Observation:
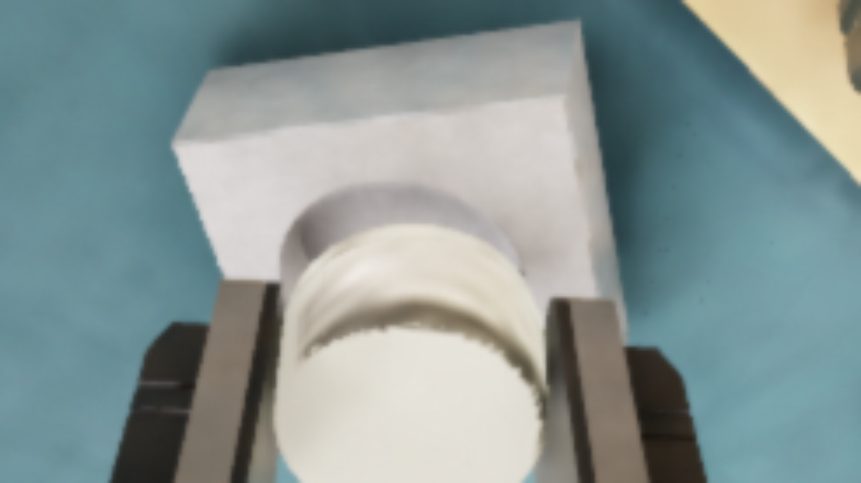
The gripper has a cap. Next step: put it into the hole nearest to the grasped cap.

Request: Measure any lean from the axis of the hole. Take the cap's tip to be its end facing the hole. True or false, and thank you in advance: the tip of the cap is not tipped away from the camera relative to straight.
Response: False
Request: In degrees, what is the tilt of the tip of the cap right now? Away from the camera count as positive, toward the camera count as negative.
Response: +5.4°
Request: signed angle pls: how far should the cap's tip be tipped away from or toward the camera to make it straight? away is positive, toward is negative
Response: -5.4°
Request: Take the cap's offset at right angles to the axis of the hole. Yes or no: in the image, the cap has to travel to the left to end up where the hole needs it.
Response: Yes
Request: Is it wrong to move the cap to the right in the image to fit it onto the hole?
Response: Yes
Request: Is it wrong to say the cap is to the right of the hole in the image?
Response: No
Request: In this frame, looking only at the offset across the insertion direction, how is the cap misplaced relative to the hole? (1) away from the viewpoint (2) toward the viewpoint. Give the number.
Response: 2
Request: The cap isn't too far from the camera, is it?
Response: No, it isn't.
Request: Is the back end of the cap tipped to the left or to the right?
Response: right
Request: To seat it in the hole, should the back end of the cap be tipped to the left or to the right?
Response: left
